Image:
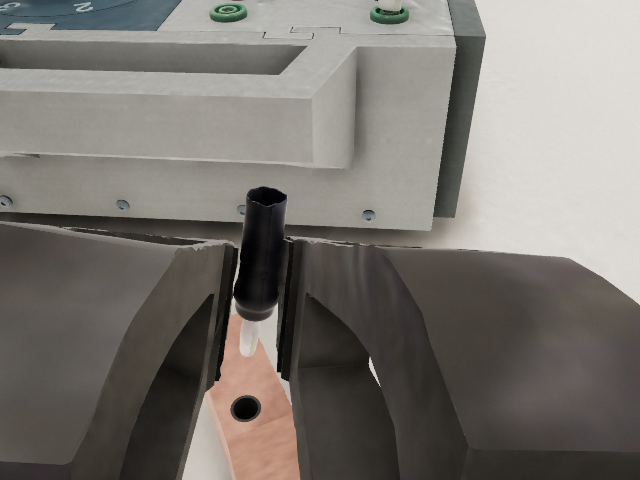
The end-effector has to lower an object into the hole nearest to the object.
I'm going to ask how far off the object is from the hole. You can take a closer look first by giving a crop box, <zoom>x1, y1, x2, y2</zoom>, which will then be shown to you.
<zoom>110, 240, 350, 480</zoom>
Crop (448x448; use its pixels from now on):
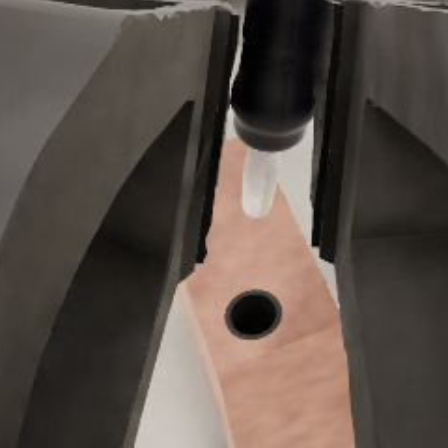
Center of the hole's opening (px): x=253, y=314
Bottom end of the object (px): x=256, y=209
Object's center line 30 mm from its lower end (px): x=275, y=23
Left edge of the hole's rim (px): x=229, y=319
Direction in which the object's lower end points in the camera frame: [-0.15, 0.76, 0.64]
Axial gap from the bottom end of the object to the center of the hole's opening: 21.3 mm
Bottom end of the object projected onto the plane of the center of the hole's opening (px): x=272, y=311
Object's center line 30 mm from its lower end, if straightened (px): x=226, y=22
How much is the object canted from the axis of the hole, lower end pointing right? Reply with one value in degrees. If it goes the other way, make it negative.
-9
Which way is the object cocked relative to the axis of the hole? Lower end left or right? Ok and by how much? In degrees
Left, 9°
